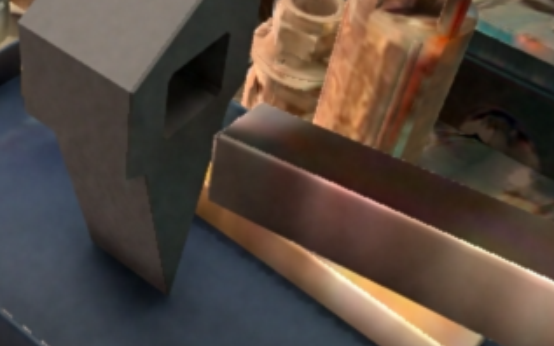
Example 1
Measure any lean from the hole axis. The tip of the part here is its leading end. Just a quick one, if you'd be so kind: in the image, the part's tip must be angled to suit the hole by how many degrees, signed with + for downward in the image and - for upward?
-7°

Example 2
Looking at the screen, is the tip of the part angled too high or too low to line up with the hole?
Too low

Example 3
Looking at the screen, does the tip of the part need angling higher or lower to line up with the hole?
Higher

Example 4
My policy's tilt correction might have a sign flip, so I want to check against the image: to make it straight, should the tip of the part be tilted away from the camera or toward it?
The tip should be tilted toward the camera.

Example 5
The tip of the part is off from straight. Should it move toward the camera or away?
toward

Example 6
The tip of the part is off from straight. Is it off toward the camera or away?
away

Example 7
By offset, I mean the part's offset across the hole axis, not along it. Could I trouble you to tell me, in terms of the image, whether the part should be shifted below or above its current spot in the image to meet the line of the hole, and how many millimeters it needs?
Above, 6.6 mm

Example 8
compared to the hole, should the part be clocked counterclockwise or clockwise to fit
counterclockwise

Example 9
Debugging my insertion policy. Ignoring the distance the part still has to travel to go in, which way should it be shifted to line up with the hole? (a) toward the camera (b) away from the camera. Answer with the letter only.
a

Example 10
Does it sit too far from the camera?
Yes.

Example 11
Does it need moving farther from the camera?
No.
